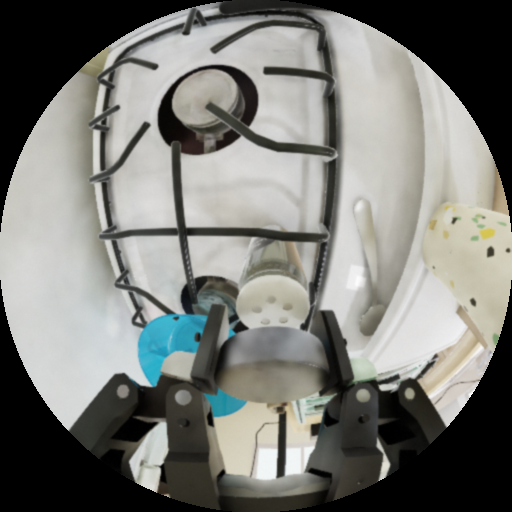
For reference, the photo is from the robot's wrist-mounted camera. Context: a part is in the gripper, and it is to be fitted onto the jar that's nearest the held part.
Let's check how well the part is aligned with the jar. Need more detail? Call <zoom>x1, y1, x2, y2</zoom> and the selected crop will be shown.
<zoom>170, 250, 330, 410</zoom>
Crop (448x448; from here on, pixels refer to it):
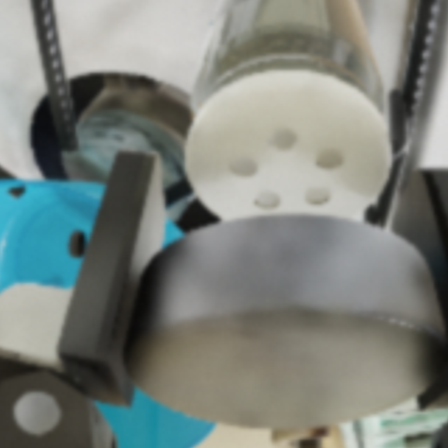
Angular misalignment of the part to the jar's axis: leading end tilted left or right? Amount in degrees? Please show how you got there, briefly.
Leading end at (285, 304)
10 mm back along its center line: (285, 361)
If it were straight, that would be at (284, 361)
The difference has a component of 1.4 px right
At about 7.34 px/mm, that's 1.4 / 7.34 = 0.2 mm
Its tail end leans asin(0.2 / 10) = 1° that way, so its leading end points left
Answer: left, 1 degree
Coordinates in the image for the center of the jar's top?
(288, 173)
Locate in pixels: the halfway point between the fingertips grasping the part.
(285, 189)
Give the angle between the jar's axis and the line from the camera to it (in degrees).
43 degrees
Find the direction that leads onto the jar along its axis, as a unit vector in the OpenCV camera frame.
[0.07, -0.42, 0.90]
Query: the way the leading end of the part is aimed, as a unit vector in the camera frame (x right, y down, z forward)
[0.05, -0.42, 0.90]
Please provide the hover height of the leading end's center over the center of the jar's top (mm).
27.2 mm
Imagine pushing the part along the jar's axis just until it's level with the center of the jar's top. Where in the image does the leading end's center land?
(286, 182)
